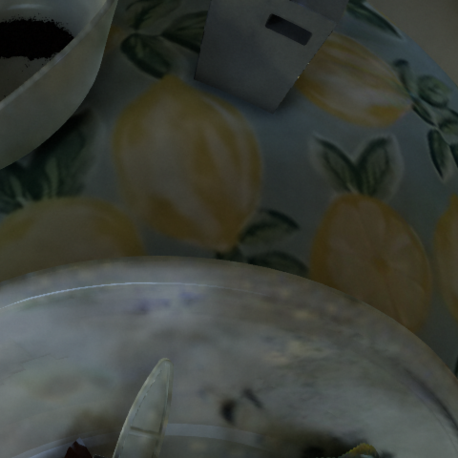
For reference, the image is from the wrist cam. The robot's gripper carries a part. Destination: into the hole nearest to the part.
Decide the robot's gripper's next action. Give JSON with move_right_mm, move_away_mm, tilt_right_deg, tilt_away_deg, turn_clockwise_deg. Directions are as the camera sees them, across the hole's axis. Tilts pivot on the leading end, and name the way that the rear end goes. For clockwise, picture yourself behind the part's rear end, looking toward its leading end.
{"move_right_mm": -10.0, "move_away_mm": 1.0, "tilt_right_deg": -5, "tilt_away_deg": 2, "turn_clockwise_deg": -10}
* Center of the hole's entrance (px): [288, 29]
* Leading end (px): [167, 359]
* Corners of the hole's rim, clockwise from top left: [270, 12], [313, 33], [305, 46], [264, 26]
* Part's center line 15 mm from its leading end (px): [150, 410]
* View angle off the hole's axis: 40.5 degrees
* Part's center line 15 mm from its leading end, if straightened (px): [146, 408]
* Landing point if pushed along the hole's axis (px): [315, 40]
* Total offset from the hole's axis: 10.0 mm
